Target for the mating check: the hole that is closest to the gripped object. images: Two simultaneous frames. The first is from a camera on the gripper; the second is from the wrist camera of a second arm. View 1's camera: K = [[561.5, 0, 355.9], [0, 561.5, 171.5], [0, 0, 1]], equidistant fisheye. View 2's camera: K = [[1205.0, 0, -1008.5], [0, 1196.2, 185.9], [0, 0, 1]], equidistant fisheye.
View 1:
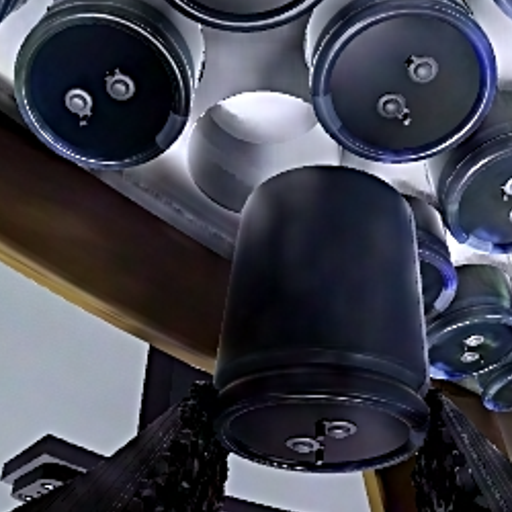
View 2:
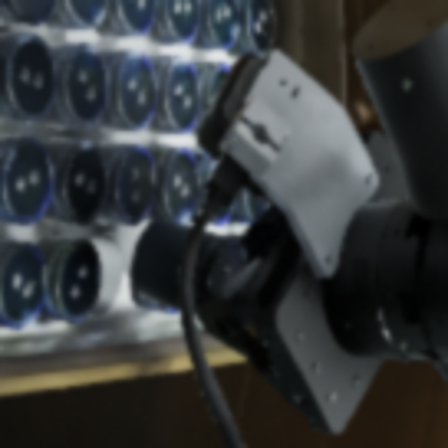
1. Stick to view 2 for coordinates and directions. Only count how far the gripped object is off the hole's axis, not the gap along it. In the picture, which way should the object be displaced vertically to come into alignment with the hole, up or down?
Down
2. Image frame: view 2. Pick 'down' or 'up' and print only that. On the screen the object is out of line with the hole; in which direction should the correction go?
down
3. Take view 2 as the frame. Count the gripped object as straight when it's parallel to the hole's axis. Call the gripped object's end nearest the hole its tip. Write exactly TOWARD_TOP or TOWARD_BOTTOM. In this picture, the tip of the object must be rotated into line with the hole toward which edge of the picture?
TOWARD_BOTTOM
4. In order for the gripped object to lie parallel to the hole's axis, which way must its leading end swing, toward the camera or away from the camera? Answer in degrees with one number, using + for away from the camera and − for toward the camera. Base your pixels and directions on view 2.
-1
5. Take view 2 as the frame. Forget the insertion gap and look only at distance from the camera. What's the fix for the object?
Move it toward the camera.
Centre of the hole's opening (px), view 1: (263, 159)
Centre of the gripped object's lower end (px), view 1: (327, 226)
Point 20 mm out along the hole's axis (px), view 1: (261, 213)
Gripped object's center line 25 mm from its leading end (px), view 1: (324, 320)
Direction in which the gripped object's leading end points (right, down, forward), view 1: [-0.01, -0.67, 0.75]
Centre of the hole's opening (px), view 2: (102, 274)
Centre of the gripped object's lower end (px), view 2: (152, 257)
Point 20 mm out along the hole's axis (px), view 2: (131, 279)
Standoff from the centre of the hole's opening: 24.8 mm
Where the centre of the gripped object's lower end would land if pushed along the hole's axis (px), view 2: (115, 252)
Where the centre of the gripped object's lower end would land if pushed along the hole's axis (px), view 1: (321, 158)
